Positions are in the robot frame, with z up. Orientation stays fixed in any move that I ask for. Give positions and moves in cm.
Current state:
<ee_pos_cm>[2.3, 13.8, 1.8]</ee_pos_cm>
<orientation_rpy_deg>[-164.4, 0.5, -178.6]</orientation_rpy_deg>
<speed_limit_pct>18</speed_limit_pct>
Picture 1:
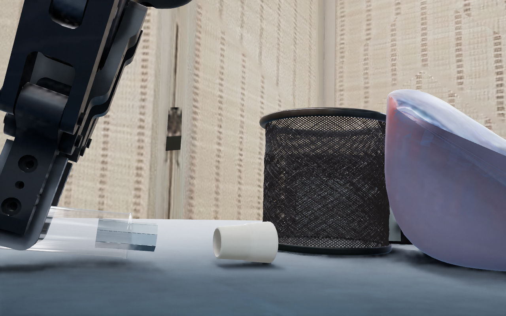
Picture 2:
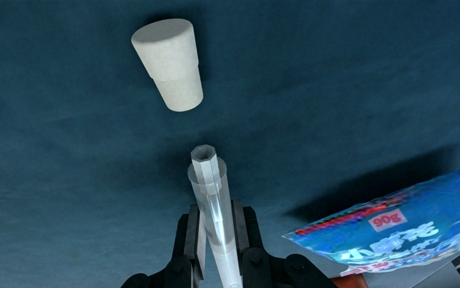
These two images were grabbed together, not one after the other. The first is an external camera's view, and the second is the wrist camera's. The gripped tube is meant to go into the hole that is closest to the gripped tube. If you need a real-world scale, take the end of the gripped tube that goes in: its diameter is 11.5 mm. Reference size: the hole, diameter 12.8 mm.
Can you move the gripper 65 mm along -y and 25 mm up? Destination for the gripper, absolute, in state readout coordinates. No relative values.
[2.3, 7.3, 4.3]
